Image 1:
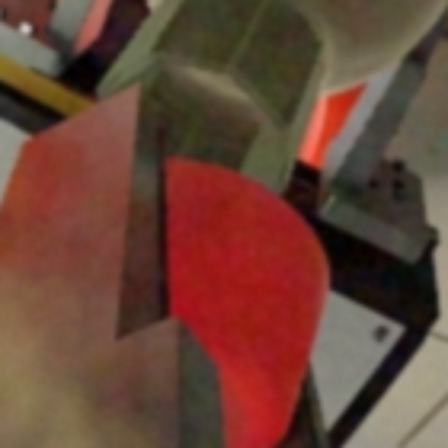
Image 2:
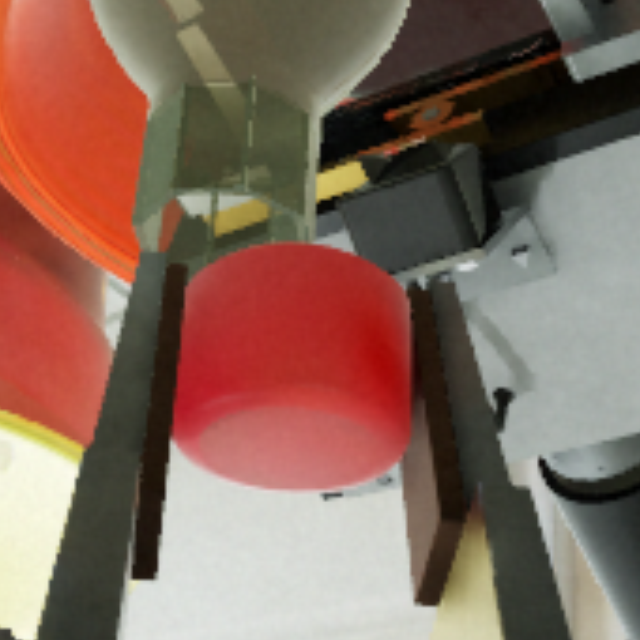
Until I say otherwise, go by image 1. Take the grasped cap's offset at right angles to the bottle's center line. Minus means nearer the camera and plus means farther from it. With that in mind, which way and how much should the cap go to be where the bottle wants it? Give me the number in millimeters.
-8.3 mm
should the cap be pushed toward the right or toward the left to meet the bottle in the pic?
toward the left
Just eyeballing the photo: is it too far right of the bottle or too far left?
It's too far right.
